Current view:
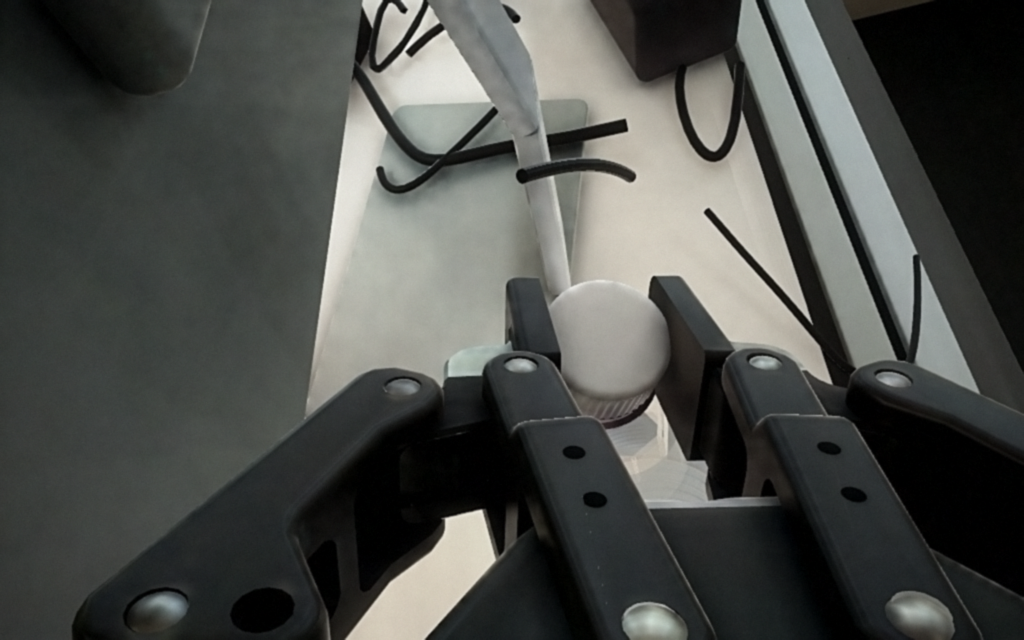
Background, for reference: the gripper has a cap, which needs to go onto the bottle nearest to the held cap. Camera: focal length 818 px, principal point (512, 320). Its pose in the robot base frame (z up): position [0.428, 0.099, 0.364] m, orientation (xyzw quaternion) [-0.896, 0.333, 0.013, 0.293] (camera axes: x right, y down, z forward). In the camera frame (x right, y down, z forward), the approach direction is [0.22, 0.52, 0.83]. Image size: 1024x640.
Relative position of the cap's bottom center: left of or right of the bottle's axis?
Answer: Left

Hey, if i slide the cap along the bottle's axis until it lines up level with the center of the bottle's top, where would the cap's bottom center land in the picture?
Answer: (603, 406)

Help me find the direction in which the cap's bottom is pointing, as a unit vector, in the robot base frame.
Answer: [-0.17, 0.26, -0.95]

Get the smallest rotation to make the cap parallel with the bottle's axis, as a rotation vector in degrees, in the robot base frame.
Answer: [-15, -10, 0]

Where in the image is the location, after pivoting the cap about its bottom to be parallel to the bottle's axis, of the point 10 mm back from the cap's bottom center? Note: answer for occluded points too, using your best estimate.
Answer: (586, 345)

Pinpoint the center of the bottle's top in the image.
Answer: (618, 419)

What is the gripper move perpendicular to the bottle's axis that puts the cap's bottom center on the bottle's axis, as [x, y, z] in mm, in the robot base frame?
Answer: [0.3, -4.7, 0.0]

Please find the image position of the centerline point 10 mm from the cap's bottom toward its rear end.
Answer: (601, 349)

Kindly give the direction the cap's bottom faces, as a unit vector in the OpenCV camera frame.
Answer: [-0.08, 0.44, 0.90]

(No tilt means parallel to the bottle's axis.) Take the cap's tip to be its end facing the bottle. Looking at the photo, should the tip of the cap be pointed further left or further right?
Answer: It should be pointed further right.

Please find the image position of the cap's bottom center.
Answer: (592, 369)

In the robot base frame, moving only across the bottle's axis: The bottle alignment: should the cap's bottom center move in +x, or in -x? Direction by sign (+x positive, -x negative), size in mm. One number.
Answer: 0.3

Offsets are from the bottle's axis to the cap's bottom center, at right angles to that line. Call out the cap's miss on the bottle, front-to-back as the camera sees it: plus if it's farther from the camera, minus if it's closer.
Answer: +4.1 mm

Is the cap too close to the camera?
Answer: No.

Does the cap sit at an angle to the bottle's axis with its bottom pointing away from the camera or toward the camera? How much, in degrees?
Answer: 9.3° away

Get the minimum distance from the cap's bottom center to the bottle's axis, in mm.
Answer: 4.8
